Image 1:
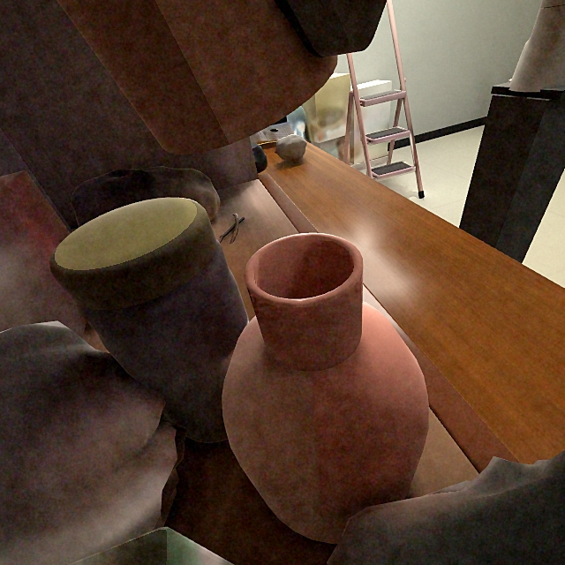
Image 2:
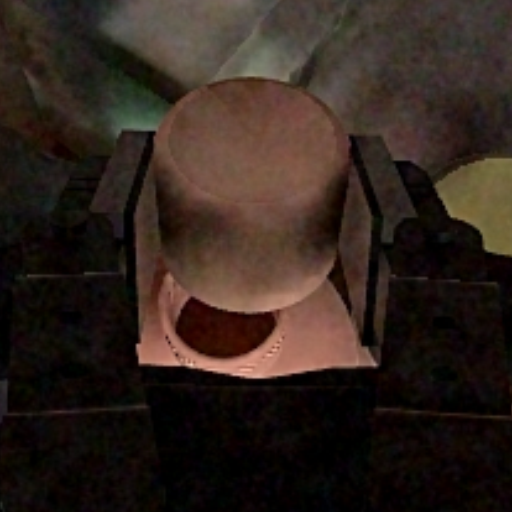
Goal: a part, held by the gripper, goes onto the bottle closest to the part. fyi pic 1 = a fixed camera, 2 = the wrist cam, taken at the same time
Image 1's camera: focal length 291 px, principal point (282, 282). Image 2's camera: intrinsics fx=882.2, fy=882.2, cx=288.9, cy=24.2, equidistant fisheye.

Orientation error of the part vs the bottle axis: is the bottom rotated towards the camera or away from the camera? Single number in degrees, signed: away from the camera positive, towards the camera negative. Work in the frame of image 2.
-17
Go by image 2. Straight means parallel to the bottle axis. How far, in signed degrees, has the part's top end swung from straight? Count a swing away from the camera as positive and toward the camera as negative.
+17°
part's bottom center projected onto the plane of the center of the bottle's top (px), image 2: (248, 291)
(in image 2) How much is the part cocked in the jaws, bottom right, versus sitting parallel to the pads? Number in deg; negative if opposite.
0
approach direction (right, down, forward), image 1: [0.16, 0.76, 0.63]
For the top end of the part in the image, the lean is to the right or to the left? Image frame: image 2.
right
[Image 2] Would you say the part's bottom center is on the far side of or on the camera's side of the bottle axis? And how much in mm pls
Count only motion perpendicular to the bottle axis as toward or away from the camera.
far side, 3 mm
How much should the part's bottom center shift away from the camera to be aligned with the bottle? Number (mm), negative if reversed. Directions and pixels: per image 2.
-3
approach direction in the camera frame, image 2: [-0.05, 0.55, 0.83]
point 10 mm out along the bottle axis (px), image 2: (222, 291)
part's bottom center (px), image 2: (248, 237)
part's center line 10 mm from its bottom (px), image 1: (212, 24)
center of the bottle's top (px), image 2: (223, 303)
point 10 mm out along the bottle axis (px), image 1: (296, 228)
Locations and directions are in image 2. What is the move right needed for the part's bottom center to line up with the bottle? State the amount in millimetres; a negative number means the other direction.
-6
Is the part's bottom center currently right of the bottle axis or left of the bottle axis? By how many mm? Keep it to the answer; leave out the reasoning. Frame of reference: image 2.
right, 6 mm
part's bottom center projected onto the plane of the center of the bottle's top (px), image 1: (278, 264)
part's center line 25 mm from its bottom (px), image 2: (252, 148)
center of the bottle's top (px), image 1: (301, 263)
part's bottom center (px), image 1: (242, 94)
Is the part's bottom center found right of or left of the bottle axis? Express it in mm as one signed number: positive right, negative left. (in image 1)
-6
